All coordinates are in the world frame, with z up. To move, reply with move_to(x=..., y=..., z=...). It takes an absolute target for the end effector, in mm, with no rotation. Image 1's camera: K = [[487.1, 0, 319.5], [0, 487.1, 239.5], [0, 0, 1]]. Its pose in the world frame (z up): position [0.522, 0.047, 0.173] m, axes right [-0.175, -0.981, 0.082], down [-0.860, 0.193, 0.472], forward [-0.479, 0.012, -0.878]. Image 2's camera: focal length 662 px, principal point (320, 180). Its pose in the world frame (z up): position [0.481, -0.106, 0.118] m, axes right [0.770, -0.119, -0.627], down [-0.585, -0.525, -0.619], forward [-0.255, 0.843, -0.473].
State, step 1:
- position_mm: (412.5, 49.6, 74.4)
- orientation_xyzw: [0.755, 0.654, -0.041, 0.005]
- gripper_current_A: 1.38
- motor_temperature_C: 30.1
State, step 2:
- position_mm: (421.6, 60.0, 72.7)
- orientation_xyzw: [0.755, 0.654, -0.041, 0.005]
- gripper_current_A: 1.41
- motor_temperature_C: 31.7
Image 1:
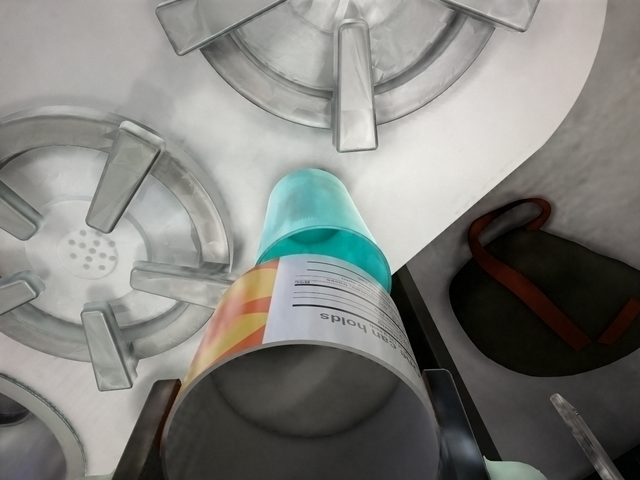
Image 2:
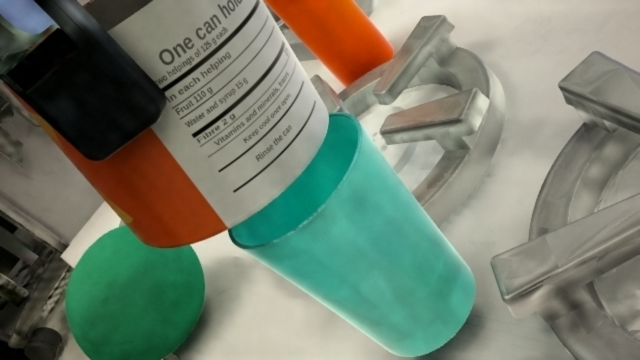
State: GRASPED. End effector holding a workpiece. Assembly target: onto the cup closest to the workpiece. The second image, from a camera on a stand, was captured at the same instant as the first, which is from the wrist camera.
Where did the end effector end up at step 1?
(412.5, 49.6, 74.4)
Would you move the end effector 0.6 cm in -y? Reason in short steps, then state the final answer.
Now at (421.6, 60.0, 72.7)
Move by (0.0, -6.0, 0.0)
x: 421.6 + 0.0 = 421.6
y: 60.0 - 6.0 = 54.0
z: 72.7 + 0.0 = 72.7
So: move_to(x=421.6, y=54.0, z=72.7)
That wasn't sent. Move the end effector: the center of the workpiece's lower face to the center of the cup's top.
move_to(x=435.2, y=51.7, z=63.1)
